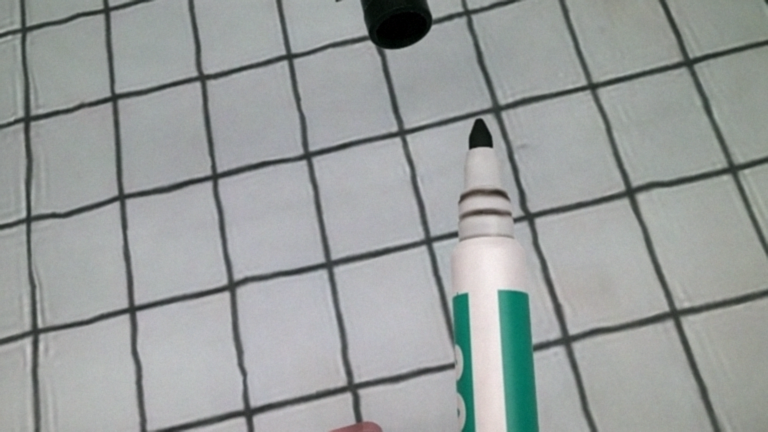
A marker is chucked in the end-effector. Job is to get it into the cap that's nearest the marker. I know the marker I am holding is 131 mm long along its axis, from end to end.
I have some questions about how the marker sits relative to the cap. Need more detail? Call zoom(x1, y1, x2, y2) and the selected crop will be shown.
zoom(300, 0, 620, 320)
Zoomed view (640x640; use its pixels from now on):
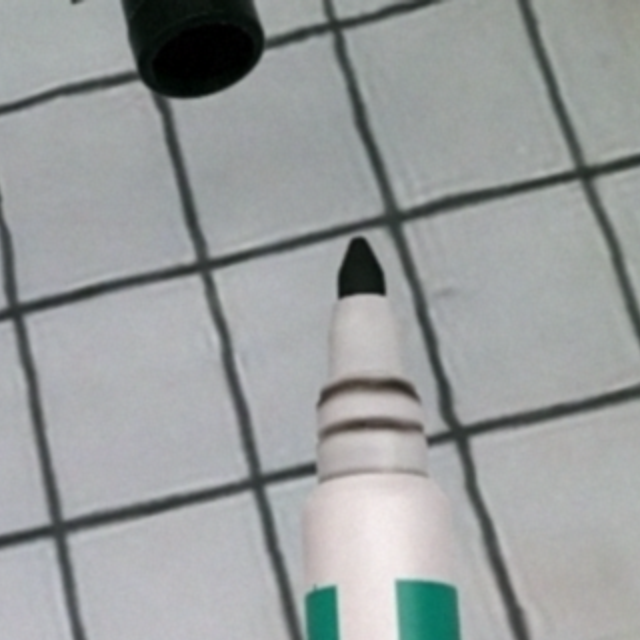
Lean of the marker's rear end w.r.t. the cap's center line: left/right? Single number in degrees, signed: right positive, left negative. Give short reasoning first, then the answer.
Leading end at [358, 238]
30 mm back along its center line: [374, 495]
If it were straight, that would be at [439, 473]
The difference has a component of 69.1 px left
At about 9.45 px/mm, that's 69.1 / 9.45 = 7.3 mm
Its rear end leans asin(7.3 / 30) = 14° that way, so its leading end points right
So: -14
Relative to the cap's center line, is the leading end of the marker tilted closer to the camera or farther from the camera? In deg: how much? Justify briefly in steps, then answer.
If it were straight, the marker would be seen about 61° from end-on
It's seen about 67° from end-on
Its rear end leans 67 - 61 = 6° farther from the camera, so its leading end points closer to the camera
So: Closer, 6°
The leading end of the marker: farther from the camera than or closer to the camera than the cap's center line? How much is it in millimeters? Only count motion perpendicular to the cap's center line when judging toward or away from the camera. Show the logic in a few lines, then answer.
Leading end at [358, 238], cap at [202, 59]
Gap along the axis ≈ 30.9 mm
Pushed straight in, it lands at [285, 26]
Its miss has a component of 2.9 px closer to the camera
Scale that way ≈ 5.03 px/mm
Offset = 2.9 / 5.03 = 0.6 mm
So: Closer, 0.6 mm
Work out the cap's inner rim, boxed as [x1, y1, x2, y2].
[151, 23, 253, 93]
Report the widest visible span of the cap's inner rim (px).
106 px
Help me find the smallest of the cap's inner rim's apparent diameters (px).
64 px
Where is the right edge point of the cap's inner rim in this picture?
[253, 41]
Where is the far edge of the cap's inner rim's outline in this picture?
[213, 88]
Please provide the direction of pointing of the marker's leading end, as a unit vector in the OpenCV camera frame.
[-0.03, -0.96, 0.28]
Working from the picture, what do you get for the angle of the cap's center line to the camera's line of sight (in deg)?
53°
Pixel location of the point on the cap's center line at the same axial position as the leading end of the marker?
[270, 271]
